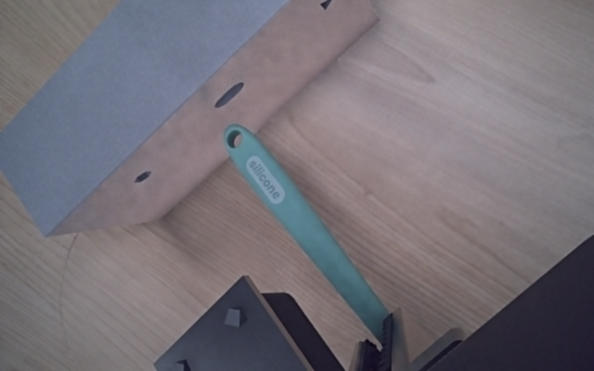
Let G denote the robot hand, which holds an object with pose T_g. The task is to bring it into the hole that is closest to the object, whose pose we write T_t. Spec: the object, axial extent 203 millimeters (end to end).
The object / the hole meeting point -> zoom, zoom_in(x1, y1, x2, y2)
zoom_in(130, 60, 330, 260)
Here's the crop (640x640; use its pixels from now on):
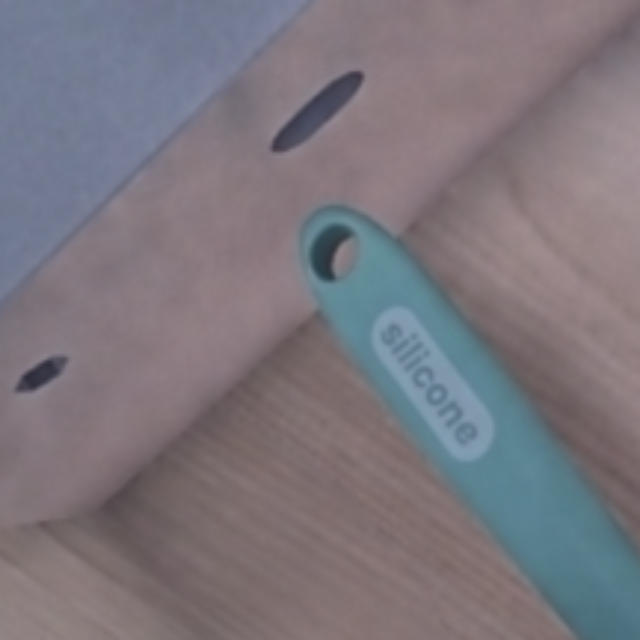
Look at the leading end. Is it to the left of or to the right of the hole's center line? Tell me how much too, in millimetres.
left, 8.7 mm
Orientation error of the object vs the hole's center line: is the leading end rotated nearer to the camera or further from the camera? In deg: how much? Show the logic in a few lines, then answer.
If it were straight, the object would be seen about 71° from end-on
It's seen about 55° from end-on
Its back end leans 71 - 55 = 16° nearer to the camera, so its leading end points further from the camera
Answer: further, 16°
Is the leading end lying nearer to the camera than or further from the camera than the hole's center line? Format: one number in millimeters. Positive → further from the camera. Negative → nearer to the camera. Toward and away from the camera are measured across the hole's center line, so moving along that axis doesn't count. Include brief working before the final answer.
Leading end at (314, 217), hole at (317, 112)
Gap along the axis ≈ 9.5 mm
Pushed straight in, it lands at (273, 163)
Its miss has a component of 13.9 px further from the camera
Scale that way ≈ 2.87 px/mm
Offset = 13.9 / 2.87 = 4.8 mm
Answer: 4.8
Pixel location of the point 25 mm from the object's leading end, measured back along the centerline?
(415, 347)
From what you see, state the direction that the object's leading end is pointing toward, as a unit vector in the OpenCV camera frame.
[-0.57, -0.70, 0.43]
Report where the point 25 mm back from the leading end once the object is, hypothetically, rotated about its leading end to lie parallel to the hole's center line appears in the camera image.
(424, 364)
